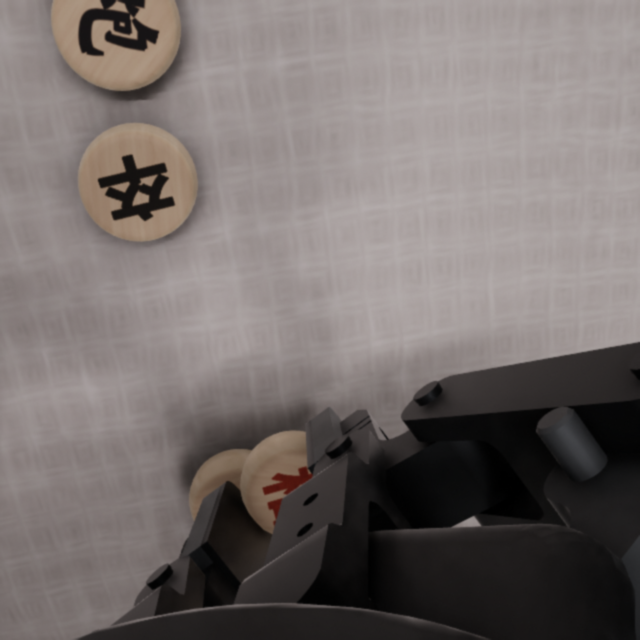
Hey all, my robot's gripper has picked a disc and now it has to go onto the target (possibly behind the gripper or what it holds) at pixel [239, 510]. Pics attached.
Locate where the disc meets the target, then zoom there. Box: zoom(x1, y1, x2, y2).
zoom(110, 250, 480, 620)
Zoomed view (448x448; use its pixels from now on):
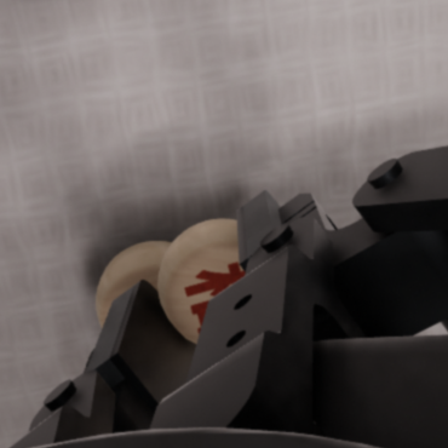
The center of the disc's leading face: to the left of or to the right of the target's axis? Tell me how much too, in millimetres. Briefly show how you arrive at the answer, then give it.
Leading end at (218, 269), target at (156, 315)
Gap along the axis ≈ 2.7 mm
Pushed straight on, it lands at (217, 262)
Its miss has a component of 67.1 px right
Scale that way ≈ 4.95 px/mm
Offset = 67.1 / 4.95 = 13.6 mm
Answer: Right, 13.6 mm
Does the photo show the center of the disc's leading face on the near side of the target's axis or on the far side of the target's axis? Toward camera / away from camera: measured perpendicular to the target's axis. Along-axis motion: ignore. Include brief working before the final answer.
Leading end at (218, 269), target at (156, 315)
Gap along the axis ≈ 2.7 mm
Pushed straight on, it lands at (217, 262)
Its miss has a component of 43.0 px to the near side
Scale that way ≈ 4.16 px/mm
Offset = 43.0 / 4.16 = 10.3 mm
Answer: Near side
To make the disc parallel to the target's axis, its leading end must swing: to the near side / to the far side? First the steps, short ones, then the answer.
Leading end at (218, 269)
10 mm back along its center line: (224, 295)
If it were straight, that would be at (224, 298)
The difference has a component of 3.1 px to the near side
At about 4.44 px/mm, that's 3.1 / 4.44 = 0.7 mm
Its tail end leans asin(0.7 / 10) = 4° that way, so its leading end points to the far side
Answer: Near side
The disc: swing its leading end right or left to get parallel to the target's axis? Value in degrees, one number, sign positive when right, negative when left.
+1
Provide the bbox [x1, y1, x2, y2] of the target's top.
[99, 266, 212, 361]
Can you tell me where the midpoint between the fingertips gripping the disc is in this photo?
(223, 296)
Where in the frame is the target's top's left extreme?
(99, 324)
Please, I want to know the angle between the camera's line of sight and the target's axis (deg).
36°
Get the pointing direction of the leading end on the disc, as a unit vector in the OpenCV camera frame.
[-0.16, -0.30, 0.94]
